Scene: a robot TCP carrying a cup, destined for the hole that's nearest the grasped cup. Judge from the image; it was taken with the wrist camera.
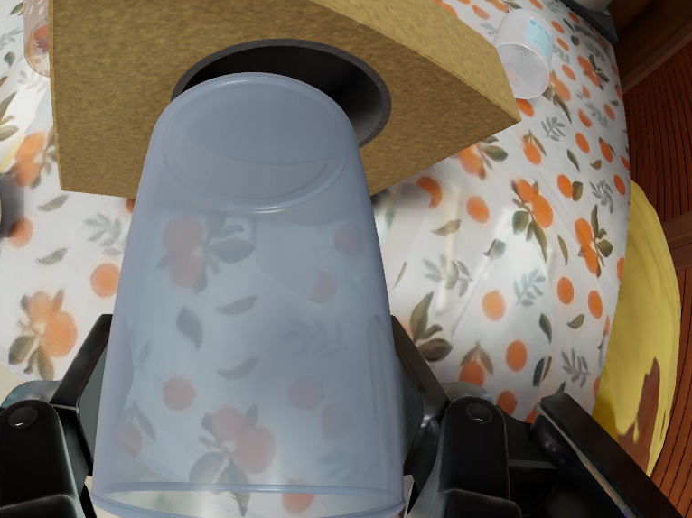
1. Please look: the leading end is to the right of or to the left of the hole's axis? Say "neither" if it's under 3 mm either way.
Left
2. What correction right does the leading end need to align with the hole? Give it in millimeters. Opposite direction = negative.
8.8
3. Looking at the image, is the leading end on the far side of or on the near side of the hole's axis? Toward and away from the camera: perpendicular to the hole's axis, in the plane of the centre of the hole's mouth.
Near side
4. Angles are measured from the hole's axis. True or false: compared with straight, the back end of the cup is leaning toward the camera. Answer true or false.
true
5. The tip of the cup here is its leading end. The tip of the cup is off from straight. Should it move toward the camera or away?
toward
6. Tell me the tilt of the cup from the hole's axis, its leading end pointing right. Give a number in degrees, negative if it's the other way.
-0.9
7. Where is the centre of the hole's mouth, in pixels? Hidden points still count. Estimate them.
[281, 115]
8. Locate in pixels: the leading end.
[253, 151]
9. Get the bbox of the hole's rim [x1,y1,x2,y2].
[178, 45, 383, 162]
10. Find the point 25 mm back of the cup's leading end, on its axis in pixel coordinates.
[253, 217]
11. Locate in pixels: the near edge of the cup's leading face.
[249, 69]
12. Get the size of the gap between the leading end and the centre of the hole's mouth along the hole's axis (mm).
15.9
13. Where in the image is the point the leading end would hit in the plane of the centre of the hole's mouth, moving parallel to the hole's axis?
[254, 110]
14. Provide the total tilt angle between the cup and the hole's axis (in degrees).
14.5
